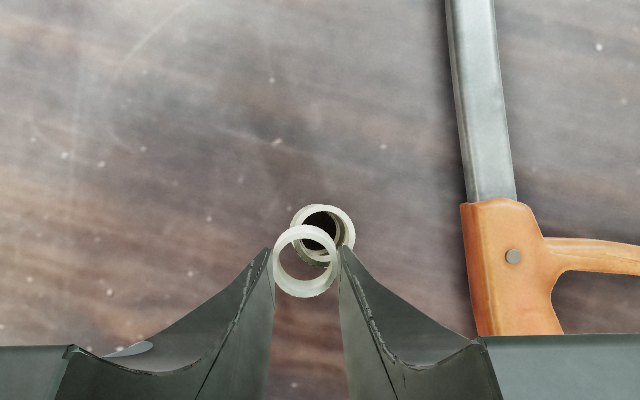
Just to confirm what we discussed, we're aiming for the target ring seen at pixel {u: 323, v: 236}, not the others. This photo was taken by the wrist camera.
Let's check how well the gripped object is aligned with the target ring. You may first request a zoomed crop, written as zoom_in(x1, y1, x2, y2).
zoom_in(200, 130, 390, 320)
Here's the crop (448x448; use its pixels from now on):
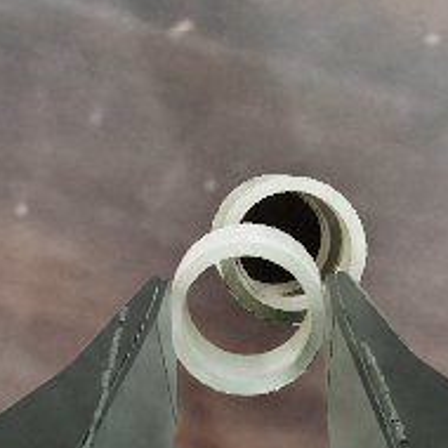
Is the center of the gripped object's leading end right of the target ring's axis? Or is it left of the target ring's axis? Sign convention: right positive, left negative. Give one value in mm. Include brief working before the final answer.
Leading end at (247, 296), target ring at (292, 250)
Gap along the axis ≈ 2.6 mm
Pushed straight on, it lands at (247, 294)
Its miss has a component of 44.5 px left
Scale that way ≈ 7.01 px/mm
Offset = 44.5 / 7.01 = 6.3 mm
Answer: -6.3
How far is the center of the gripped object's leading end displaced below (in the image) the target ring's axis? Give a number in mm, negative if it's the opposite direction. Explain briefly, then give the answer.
Leading end at (247, 296), target ring at (292, 250)
Gap along the axis ≈ 2.6 mm
Pushed straight on, it lands at (247, 294)
Its miss has a component of 44.2 px down in the image
Scale that way ≈ 7.01 px/mm
Offset = 44.2 / 7.01 = 6.3 mm
Answer: 6.3
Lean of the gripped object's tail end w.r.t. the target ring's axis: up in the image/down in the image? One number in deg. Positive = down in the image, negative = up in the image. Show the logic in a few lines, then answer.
Leading end at (247, 296)
10 mm back along its center line: (246, 318)
If it were straight, that would be at (247, 305)
The difference has a component of 13.2 px down in the image
At about 7.64 px/mm, that's 13.2 / 7.64 = 1.7 mm
Its tail end leans asin(1.7 / 10) = 10° that way, so its leading end points up in the image
Answer: 10
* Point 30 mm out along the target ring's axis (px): (301, 268)
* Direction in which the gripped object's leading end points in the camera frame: [-0.01, -0.16, 0.99]
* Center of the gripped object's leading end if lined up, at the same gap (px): (292, 251)
